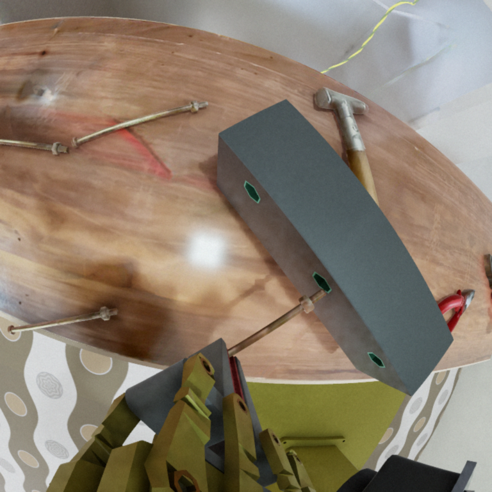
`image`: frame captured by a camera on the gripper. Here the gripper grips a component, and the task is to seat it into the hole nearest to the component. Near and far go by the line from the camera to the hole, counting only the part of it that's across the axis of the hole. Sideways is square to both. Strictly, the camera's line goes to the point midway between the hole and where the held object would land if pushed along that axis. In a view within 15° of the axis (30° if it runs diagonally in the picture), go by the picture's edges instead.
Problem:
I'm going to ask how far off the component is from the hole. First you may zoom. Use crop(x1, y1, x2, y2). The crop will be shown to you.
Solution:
crop(250, 240, 350, 340)
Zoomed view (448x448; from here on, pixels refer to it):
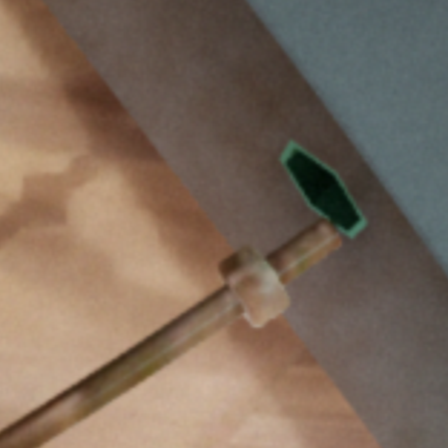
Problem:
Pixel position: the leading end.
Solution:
(331, 230)
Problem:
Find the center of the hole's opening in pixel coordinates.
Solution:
(322, 190)
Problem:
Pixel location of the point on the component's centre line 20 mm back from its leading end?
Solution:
(202, 320)
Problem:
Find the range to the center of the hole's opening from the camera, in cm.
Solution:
14.5 cm
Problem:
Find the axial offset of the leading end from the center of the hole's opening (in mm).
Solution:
1.8
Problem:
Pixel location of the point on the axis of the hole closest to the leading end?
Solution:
(312, 199)
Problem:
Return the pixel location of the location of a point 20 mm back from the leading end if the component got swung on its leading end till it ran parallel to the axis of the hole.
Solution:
(214, 333)
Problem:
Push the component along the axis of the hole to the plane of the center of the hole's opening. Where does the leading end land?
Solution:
(341, 221)
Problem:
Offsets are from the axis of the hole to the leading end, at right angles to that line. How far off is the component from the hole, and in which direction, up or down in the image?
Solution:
4.6 mm down
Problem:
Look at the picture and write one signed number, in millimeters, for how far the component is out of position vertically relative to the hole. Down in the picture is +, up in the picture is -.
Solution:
+4.6 mm
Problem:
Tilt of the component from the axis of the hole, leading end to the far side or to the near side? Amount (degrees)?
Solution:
6 deg to the near side
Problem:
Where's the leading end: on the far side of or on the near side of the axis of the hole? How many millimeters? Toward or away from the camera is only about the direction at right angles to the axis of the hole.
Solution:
2.4 mm to the far side
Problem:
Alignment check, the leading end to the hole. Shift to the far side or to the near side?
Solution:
Near side
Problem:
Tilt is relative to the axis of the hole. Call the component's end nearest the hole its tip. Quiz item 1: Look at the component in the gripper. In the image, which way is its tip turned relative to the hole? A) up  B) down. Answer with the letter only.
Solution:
B
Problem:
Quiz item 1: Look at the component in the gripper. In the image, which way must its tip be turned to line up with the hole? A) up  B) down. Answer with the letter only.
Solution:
A
